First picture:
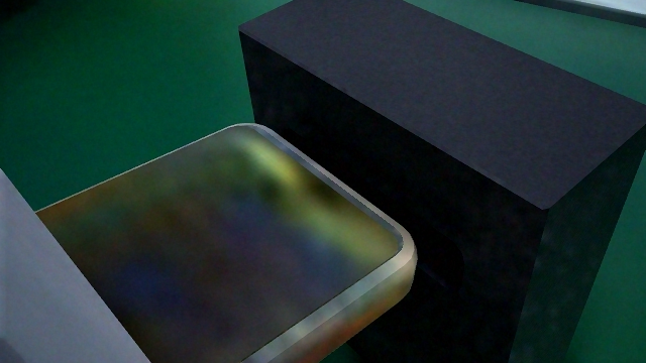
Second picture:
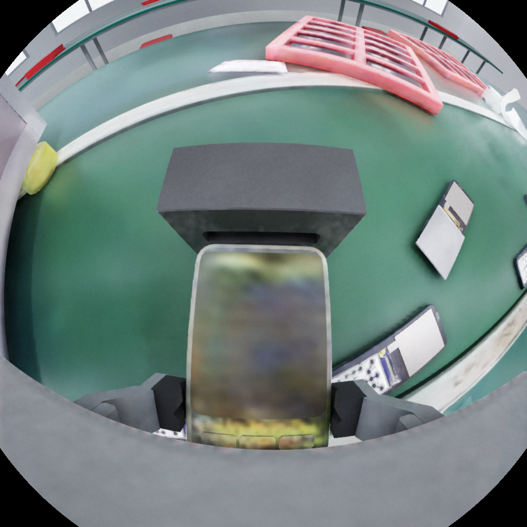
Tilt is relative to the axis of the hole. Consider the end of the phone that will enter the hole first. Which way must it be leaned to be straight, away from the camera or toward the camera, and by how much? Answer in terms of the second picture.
Toward the camera, 6.4°
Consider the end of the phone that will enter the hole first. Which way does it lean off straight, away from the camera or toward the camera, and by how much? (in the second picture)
Away from the camera, 6.4°
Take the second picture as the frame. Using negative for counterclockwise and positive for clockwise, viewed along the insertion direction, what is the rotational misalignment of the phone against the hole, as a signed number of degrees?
+1.6°
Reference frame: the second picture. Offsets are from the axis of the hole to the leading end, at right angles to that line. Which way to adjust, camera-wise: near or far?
Far.
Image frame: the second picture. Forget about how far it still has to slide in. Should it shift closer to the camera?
No
